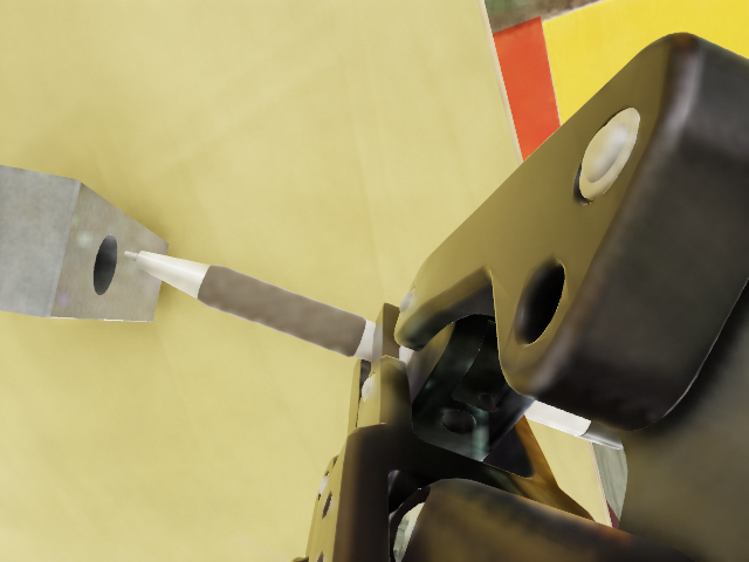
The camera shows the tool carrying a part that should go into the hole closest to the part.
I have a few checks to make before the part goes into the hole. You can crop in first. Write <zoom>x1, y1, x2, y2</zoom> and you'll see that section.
<zoom>60, 110, 310, 360</zoom>
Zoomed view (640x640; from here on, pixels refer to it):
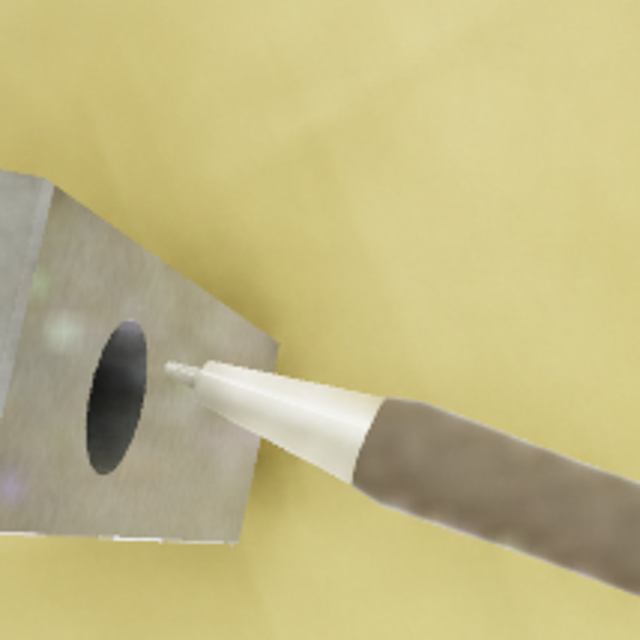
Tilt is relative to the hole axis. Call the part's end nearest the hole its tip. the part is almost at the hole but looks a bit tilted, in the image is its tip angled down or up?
its tip is angled up.
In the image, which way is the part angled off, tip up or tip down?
Tip up
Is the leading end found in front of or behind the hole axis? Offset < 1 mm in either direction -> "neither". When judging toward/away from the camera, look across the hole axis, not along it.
behind
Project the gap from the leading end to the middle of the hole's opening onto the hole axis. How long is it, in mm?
2.3 mm
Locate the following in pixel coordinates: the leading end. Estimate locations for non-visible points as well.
(167, 368)
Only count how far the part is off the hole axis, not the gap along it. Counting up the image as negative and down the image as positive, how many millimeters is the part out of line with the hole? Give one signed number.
-3.2 mm
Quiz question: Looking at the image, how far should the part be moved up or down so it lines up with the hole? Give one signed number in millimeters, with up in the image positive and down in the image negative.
-3.2 mm
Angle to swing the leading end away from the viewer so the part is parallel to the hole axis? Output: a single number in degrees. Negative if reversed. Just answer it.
0
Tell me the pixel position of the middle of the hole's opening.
(118, 397)
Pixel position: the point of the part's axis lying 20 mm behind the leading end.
(385, 447)
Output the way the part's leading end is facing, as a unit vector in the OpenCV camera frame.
[-0.93, -0.35, -0.13]
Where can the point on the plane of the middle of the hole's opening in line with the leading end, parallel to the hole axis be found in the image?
(140, 363)
